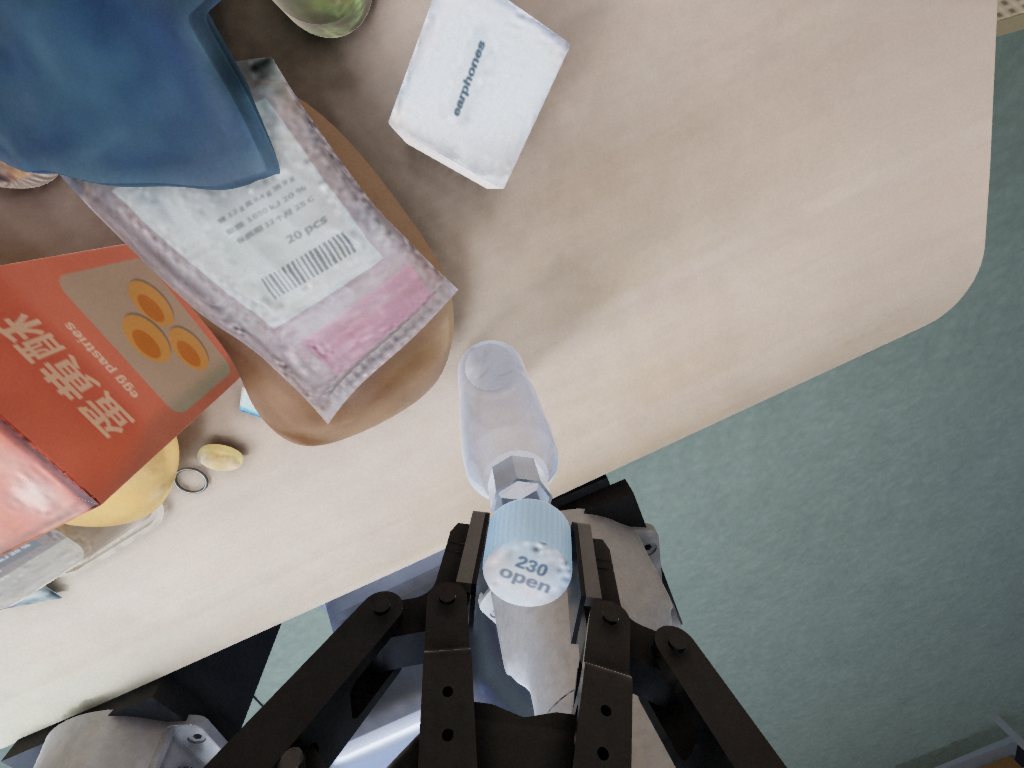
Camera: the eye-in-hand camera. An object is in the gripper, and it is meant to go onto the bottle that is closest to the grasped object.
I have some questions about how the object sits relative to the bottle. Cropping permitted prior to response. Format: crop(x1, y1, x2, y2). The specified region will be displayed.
crop(470, 420, 670, 620)
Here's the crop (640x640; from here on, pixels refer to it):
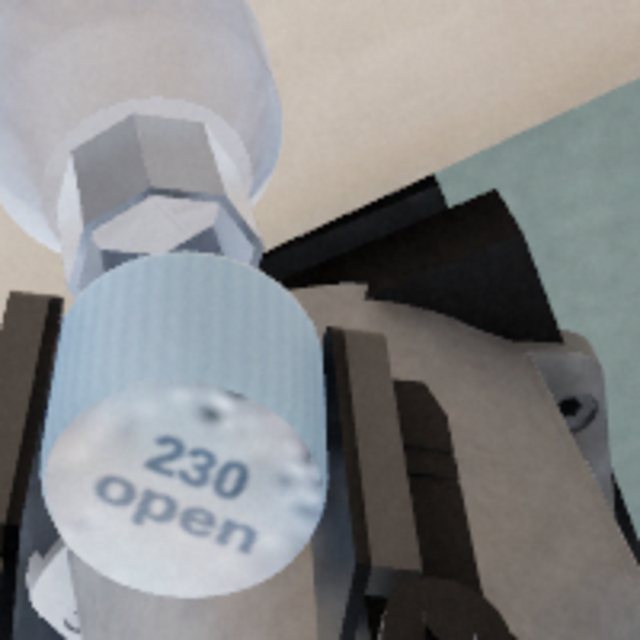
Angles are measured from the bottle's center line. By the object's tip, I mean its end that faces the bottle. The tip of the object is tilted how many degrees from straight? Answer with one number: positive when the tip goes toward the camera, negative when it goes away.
-5°
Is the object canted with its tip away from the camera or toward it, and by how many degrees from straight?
Tip away from the camera, 5°
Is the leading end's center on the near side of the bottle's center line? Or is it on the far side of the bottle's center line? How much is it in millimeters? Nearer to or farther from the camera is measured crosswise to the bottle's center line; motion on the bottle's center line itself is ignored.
3 mm to the near side
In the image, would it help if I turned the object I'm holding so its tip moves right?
No
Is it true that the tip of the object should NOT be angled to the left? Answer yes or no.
no
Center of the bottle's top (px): [166, 268]
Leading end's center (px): [188, 359]
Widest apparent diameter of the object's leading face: 268 px
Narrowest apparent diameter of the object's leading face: 215 px
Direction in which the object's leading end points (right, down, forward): [0.07, -0.36, 0.93]
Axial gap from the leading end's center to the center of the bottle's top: 22 mm
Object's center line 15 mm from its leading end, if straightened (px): [209, 450]
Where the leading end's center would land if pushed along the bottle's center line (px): [162, 249]
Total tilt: 12°
